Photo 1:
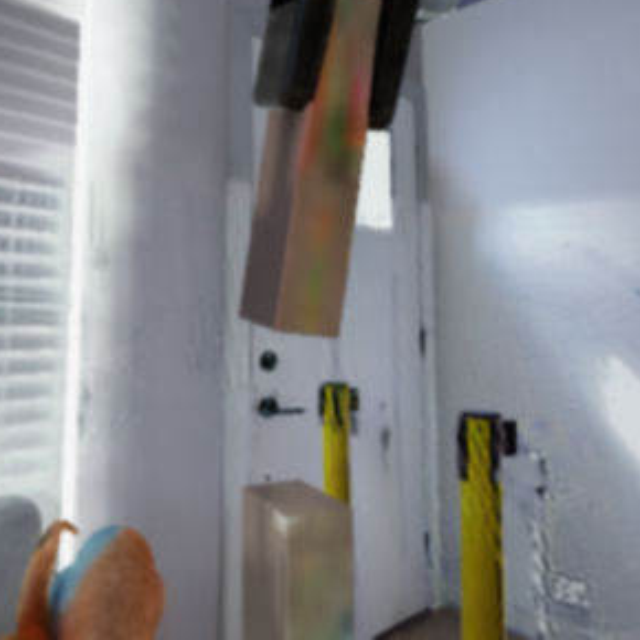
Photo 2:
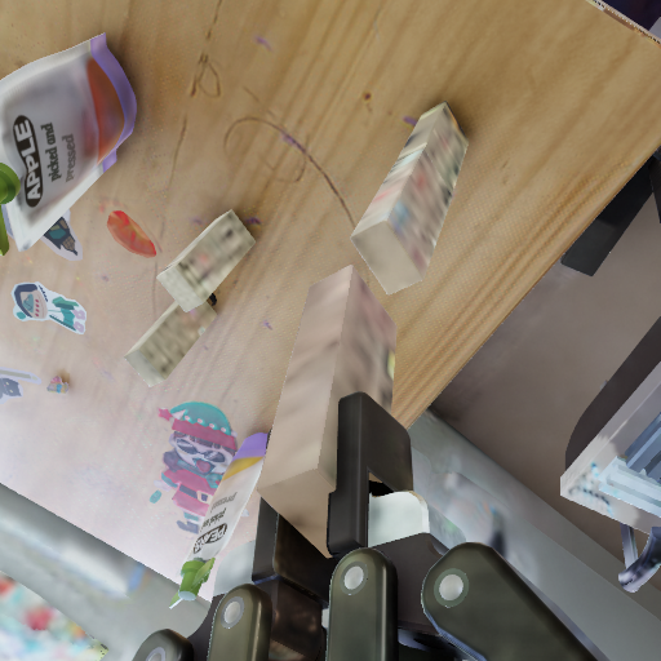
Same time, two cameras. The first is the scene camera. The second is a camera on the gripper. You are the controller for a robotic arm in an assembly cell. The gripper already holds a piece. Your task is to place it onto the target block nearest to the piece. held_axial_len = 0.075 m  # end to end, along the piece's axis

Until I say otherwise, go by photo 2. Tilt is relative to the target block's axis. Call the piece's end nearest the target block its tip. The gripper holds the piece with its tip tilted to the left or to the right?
The tip is tilted to the left.

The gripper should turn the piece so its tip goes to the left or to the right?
So the tip goes to the right.

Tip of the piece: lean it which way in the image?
Right

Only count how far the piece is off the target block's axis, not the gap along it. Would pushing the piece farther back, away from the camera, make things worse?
No

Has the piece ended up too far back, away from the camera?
No

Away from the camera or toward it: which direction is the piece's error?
Toward the camera.

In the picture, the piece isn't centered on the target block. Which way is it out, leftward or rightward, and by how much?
Leftward, 3.1 mm

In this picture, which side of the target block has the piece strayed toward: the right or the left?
It has strayed toward the left.

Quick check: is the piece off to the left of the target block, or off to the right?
It's off to the left.
